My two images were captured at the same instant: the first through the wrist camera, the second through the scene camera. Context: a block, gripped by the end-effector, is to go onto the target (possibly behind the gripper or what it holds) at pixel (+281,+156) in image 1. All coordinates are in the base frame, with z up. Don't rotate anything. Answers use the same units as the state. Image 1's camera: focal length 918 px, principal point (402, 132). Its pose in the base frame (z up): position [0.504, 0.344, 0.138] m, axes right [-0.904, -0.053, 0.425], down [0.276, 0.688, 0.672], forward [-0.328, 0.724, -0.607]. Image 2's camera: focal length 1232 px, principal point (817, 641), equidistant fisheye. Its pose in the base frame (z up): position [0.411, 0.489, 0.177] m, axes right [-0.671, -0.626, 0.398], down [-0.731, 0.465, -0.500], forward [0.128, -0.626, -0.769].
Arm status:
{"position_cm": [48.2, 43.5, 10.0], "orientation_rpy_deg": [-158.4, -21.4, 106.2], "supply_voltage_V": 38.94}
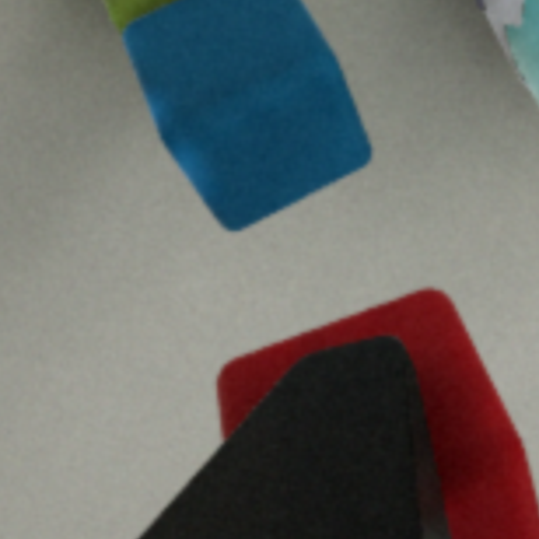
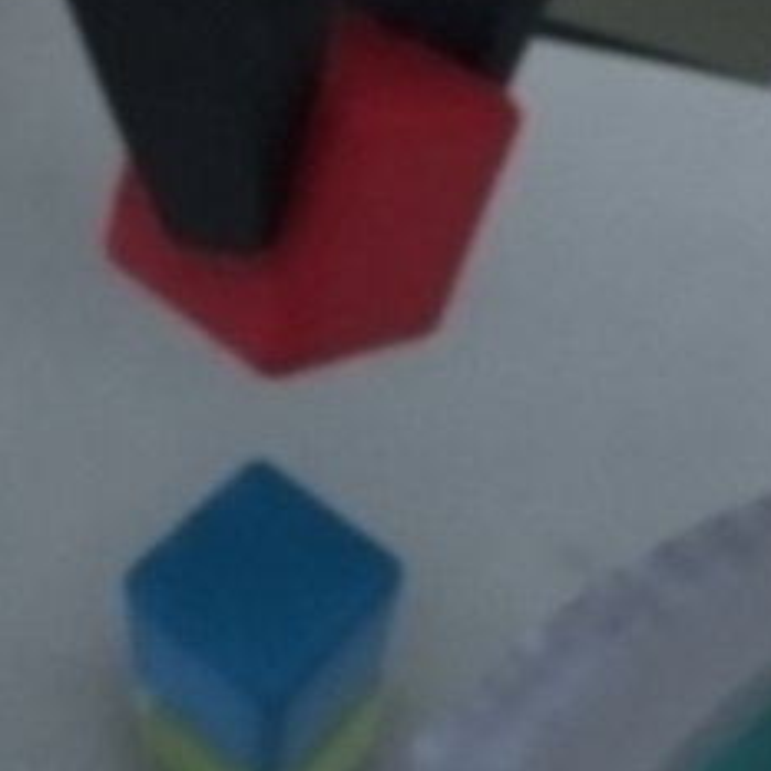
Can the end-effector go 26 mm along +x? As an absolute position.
[50.8, 43.5, 10.0]
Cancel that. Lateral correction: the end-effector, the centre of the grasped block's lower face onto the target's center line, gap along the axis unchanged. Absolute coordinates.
[47.7, 43.6, 10.0]
